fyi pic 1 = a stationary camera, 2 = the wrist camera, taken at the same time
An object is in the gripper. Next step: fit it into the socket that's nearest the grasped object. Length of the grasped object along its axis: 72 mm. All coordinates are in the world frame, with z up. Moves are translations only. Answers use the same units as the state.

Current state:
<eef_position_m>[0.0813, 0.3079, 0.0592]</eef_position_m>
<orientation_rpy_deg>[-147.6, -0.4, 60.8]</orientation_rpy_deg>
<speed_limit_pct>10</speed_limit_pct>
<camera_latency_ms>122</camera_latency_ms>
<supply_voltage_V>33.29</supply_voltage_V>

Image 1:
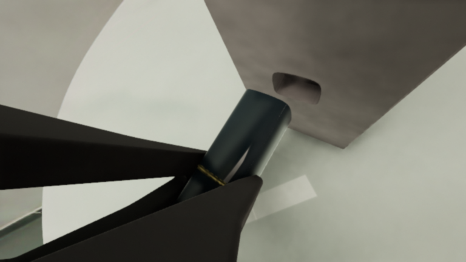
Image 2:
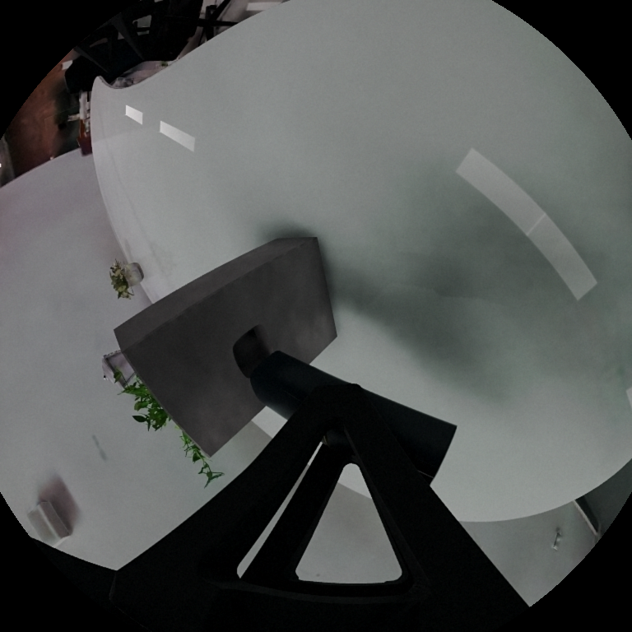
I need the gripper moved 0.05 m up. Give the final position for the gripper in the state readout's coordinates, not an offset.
[0.0813, 0.3079, 0.1092]
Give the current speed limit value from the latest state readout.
10%
